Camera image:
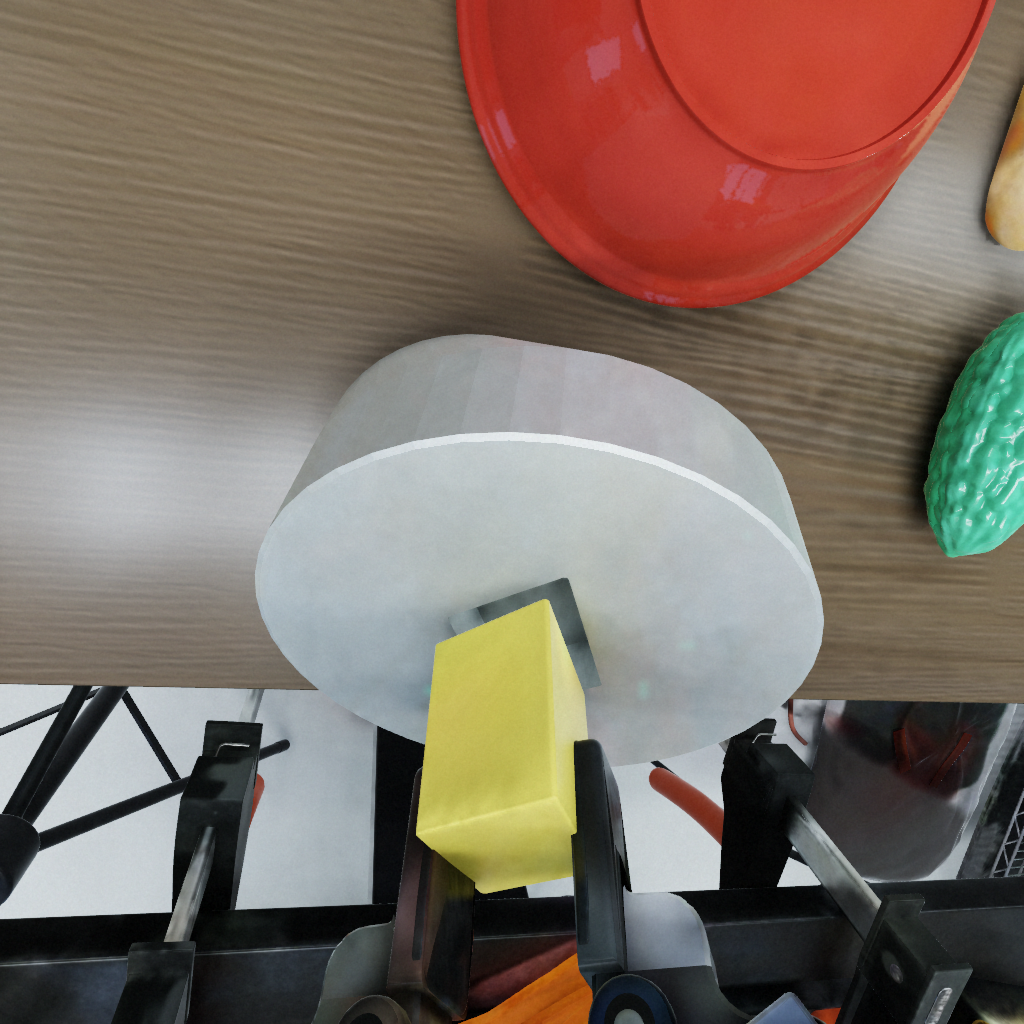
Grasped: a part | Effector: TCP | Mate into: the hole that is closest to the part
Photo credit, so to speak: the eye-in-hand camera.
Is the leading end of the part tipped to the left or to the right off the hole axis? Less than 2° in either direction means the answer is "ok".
left
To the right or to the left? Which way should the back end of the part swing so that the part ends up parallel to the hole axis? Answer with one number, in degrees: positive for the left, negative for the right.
6
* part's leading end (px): (513, 669)
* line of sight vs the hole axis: 57°
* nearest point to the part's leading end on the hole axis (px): (525, 670)
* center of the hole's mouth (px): (527, 652)
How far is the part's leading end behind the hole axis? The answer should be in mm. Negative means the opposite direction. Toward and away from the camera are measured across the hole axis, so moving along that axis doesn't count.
0.4
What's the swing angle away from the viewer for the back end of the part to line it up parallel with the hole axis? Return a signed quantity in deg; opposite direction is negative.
0
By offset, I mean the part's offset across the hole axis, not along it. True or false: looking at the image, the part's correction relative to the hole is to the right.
True
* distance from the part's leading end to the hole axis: 2.8 mm
